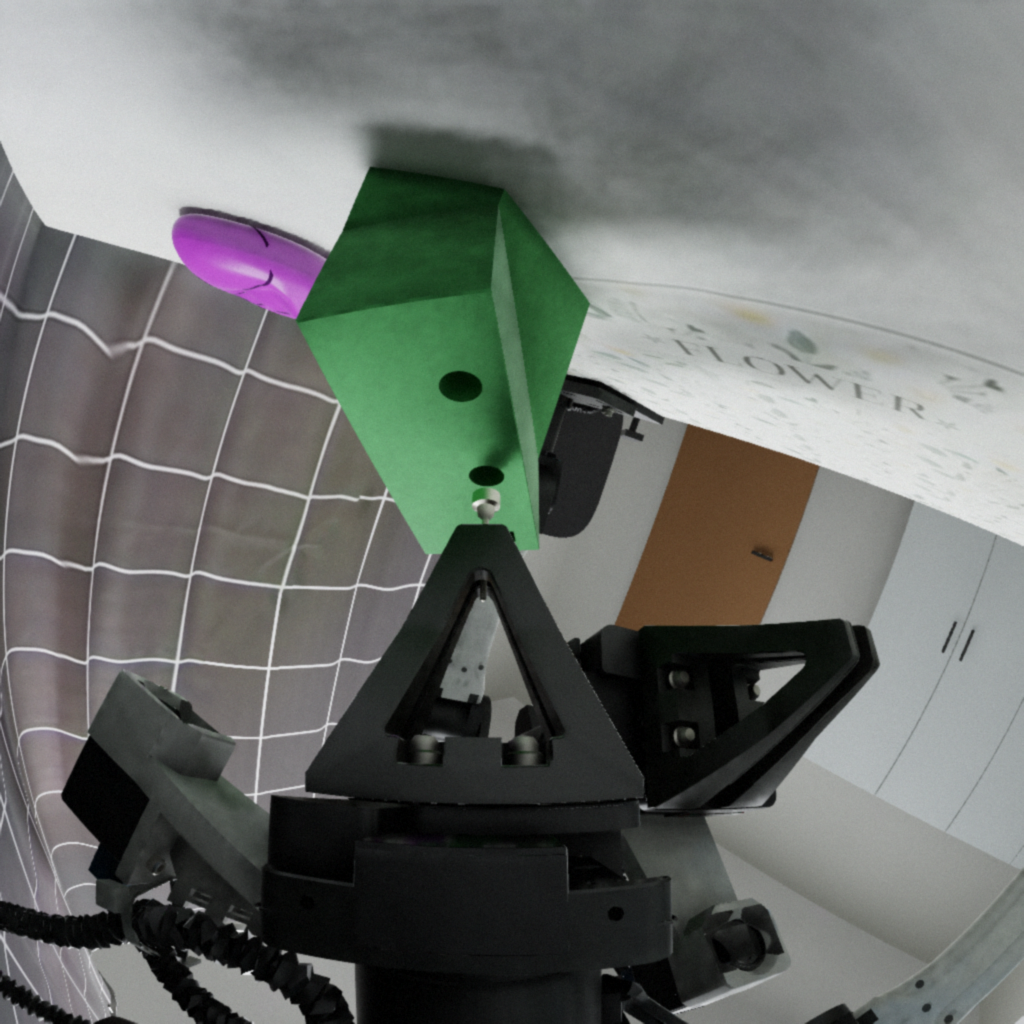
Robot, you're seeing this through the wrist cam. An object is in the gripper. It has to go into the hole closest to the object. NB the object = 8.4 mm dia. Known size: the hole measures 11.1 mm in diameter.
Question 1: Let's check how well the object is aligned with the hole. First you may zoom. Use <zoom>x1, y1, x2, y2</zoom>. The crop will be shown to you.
<zoom>450, 430, 550, 530</zoom>
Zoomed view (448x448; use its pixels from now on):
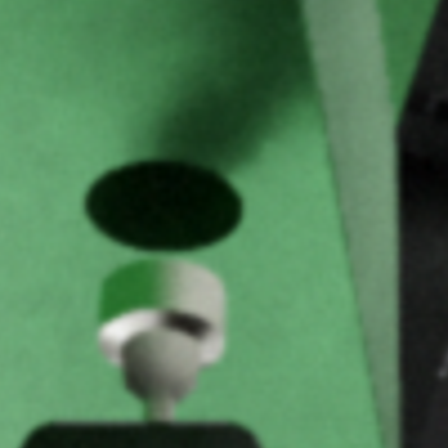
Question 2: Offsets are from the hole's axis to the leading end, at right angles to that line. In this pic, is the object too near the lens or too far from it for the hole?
Too near
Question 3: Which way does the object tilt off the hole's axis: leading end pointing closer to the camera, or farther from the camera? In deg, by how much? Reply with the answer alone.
0°
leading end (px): (163, 293)
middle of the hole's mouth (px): (163, 207)
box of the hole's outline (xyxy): [84, 160, 242, 252]
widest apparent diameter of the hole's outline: 159 px
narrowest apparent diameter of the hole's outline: 92 px
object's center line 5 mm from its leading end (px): (161, 356)
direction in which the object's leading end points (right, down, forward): [0.00, -0.85, 0.52]
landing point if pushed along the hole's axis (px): (168, 194)
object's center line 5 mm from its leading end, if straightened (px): (160, 356)
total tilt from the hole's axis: 1°
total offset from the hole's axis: 1.6 mm
